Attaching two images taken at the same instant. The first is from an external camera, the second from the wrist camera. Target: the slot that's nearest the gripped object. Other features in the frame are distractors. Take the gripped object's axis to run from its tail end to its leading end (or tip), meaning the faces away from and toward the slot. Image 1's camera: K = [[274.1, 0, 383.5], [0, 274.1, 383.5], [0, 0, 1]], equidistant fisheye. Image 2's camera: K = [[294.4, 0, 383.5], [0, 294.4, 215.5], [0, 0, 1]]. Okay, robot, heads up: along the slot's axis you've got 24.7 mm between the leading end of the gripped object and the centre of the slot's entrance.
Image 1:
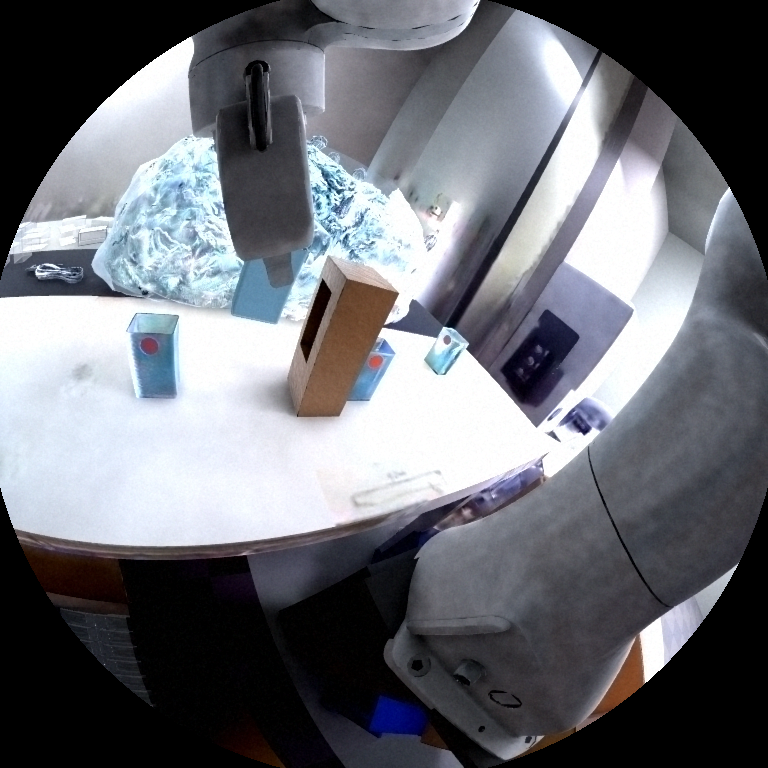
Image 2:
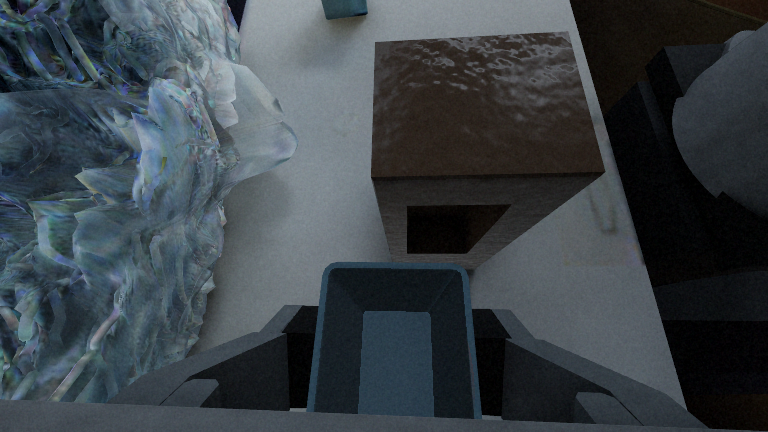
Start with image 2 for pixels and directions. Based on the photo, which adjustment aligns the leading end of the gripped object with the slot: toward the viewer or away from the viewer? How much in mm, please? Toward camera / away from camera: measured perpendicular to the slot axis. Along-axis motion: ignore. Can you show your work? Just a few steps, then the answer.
Image 2: leading end at (396, 293), slot at (445, 235)
Image 1: leading end at (289, 283), slot at (313, 321)
Let g be the gap along the axis, d the offset away from image 2's camera, and s the offset to the right in image 2
s ≈ -17.9 mm
In image 2 it looks 17.2 mm out along the axis: 0.96 g + 0.26 d + 0.02 s = 17.2
In image 1 it looks -29.0 mm across the axis (down is positive): 0.91 d + 0.42 s = -29.0
Solving: g = 24.7 mm, d = -23.6 mm
Answer: 23.6 mm away

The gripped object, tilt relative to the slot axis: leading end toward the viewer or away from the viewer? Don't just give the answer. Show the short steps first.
If it were straight, the gripped object would be seen about 85° from end-on
It's seen about 79° from end-on
Its tail end leans 85 - 79 = 6° toward the viewer, so its leading end points away from the viewer
Answer: away

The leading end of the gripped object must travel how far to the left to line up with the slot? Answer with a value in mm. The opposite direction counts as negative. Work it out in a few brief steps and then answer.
Leading end at (396, 293), slot at (445, 235)
Gap along the axis ≈ 24.7 mm
Pushed straight in, it lands at (396, 218)
Its miss has a component of 48.0 px to the left
Scale that way ≈ 2.69 px/mm
Offset = 48.0 / 2.69 = 17.8 mm
Answer: -17.8

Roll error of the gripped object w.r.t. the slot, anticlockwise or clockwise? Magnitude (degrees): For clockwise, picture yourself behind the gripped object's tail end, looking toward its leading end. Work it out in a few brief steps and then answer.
Across its leading end, its midline runs from (349, 292) to (443, 294)
Matched to the slot, that would run from (350, 292) to (443, 293)
So it's rolled about 1° clockwise
Answer: 1° clockwise

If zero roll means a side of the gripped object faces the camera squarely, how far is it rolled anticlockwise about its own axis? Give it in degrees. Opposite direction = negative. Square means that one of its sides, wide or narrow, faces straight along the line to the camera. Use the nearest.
+1
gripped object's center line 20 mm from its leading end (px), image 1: (267, 276)
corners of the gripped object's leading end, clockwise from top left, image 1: (304, 241), (309, 252), (277, 325), (274, 308)
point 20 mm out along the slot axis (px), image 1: (291, 318)
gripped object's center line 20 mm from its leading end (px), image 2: (395, 364)
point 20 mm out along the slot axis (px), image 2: (447, 285)
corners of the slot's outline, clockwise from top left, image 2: (407, 205), (512, 204), (467, 253), (406, 253)
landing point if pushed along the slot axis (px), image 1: (317, 288)
